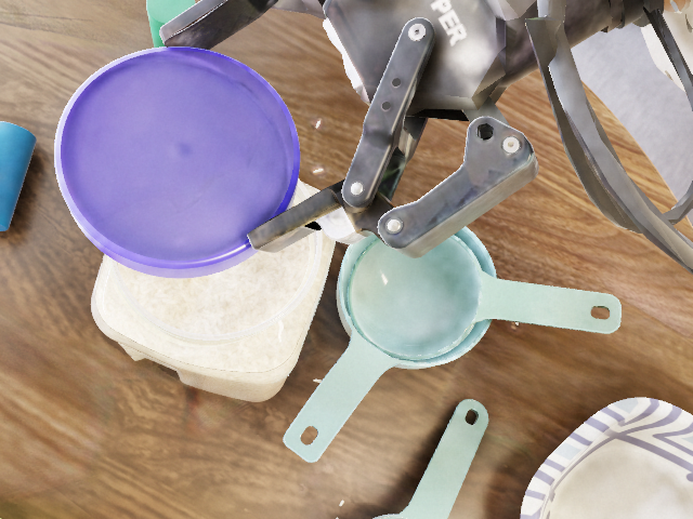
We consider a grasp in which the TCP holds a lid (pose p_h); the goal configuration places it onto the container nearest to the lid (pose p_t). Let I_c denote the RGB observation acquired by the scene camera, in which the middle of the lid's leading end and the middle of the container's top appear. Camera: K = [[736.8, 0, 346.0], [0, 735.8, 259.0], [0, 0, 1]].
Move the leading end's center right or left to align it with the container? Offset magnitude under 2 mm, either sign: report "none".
right
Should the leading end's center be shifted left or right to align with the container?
right
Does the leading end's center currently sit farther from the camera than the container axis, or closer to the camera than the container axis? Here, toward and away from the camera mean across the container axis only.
farther
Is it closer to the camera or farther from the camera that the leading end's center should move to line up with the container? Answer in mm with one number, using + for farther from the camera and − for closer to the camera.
-27
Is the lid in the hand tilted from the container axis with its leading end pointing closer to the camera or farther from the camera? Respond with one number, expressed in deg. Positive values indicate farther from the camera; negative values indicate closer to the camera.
-0.2
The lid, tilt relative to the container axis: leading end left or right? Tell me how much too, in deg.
1.1° left
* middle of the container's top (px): (216, 235)
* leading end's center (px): (182, 166)
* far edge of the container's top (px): (199, 138)
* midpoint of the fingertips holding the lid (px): (187, 158)
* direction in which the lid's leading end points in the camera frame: [-0.15, 0.27, 0.95]
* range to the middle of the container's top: 31.4 cm
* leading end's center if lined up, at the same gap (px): (215, 224)
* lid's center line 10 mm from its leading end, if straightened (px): (179, 156)
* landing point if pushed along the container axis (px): (184, 179)
